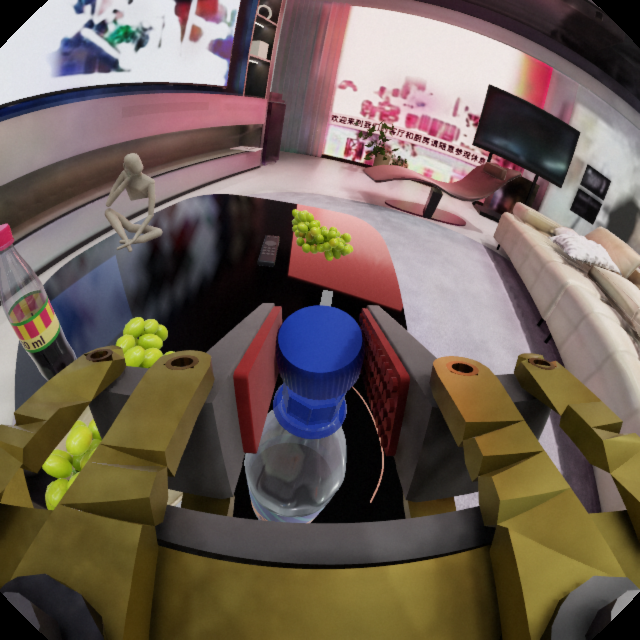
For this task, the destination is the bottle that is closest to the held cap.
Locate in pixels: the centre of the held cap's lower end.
[319, 362]
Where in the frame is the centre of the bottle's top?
[316, 382]
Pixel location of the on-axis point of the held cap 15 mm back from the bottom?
[320, 337]
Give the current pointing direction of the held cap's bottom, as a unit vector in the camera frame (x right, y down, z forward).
[-0.01, 0.65, 0.76]
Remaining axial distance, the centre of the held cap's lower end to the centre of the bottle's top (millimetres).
10 mm
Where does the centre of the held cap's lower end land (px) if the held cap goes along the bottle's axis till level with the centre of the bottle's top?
[315, 379]
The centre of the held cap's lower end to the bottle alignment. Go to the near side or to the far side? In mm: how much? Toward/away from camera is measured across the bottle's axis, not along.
Near side, 2 mm
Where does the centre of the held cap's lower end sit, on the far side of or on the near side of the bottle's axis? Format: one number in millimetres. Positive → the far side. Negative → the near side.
+2
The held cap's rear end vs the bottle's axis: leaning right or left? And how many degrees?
Left, 7°
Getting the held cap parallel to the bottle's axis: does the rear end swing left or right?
Right
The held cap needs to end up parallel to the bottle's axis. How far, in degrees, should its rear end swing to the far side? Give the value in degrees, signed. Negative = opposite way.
+11
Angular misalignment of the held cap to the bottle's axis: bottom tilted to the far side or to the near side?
Far side
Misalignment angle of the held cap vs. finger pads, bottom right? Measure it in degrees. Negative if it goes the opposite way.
+1
